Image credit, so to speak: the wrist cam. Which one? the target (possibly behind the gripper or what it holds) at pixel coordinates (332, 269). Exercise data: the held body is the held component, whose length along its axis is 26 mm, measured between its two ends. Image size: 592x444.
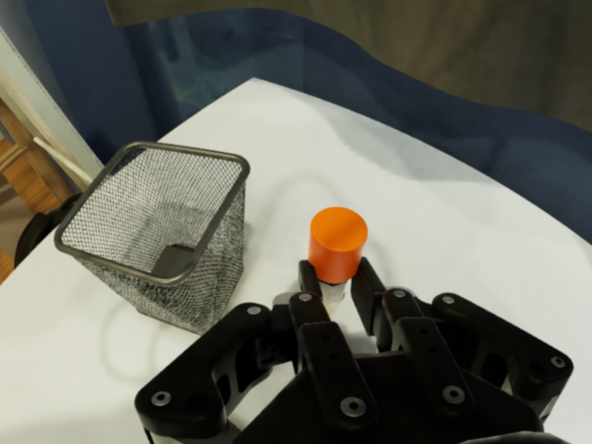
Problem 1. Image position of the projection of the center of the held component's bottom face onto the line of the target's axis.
[334, 259]

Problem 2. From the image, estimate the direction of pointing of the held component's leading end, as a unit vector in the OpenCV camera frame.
[0.03, 0.49, 0.87]

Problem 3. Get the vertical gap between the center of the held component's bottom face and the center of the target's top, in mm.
9.2

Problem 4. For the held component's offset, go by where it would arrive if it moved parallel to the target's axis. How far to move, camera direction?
1.7 mm away from the camera.

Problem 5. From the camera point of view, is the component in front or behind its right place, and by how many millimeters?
In front, 1.7 mm

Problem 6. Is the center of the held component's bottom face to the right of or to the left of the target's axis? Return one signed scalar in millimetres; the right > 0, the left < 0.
-0.5

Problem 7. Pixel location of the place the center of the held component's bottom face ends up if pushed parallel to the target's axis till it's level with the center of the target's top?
[331, 272]

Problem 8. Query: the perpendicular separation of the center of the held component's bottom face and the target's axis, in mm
1.8
